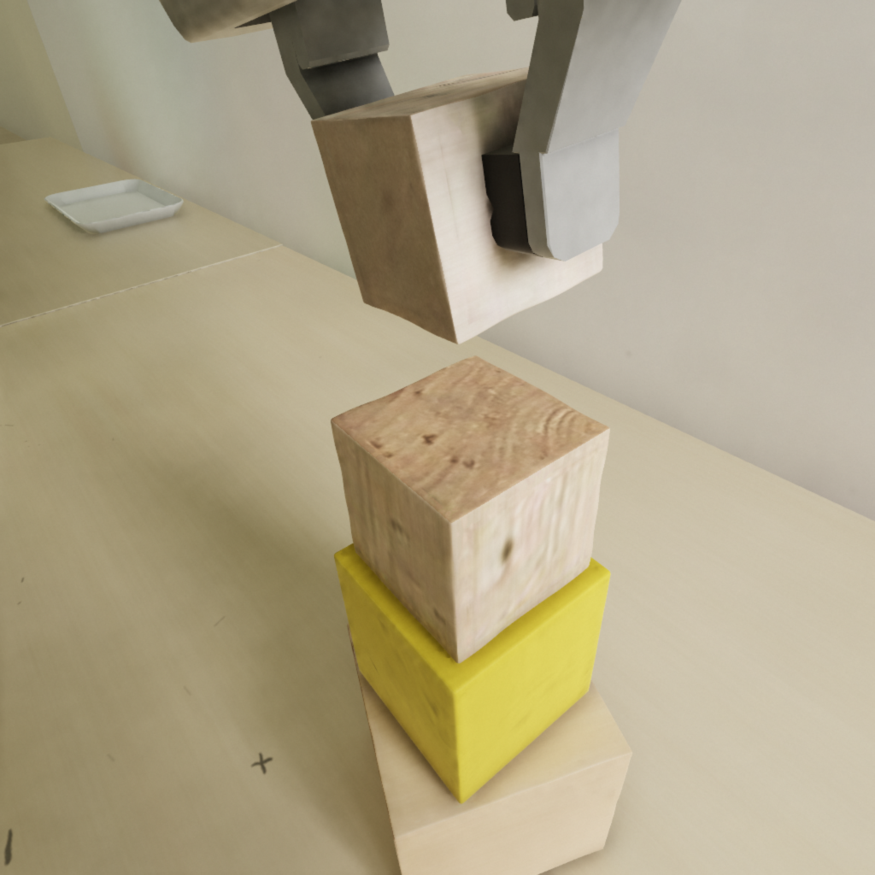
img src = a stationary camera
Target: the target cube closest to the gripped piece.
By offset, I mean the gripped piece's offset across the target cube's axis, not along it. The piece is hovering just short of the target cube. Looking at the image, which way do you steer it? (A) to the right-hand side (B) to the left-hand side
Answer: B
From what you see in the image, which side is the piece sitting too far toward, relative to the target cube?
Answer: The right
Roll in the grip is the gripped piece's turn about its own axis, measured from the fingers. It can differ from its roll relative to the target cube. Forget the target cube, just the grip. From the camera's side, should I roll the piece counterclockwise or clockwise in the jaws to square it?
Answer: counterclockwise
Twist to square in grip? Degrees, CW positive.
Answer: -3°
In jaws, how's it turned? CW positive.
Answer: +3°
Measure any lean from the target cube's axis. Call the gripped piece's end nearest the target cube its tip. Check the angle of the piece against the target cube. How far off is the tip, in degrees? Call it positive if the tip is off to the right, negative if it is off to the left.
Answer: +9°
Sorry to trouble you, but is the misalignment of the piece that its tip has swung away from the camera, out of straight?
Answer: No
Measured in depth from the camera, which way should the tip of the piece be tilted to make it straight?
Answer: Away from the camera
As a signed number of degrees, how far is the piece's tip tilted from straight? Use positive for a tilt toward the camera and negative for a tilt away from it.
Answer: +2°
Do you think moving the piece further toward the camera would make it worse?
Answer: No
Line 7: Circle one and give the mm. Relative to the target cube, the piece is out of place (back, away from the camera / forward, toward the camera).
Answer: Back, away from the camera, 9.5 mm
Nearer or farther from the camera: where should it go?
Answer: nearer
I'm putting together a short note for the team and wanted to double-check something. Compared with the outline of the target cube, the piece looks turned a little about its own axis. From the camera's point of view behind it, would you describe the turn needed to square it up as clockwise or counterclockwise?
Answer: Counterclockwise
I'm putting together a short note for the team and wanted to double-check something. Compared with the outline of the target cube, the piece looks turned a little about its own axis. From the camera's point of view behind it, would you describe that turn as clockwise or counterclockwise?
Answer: Clockwise
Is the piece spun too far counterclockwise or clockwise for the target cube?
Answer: Clockwise
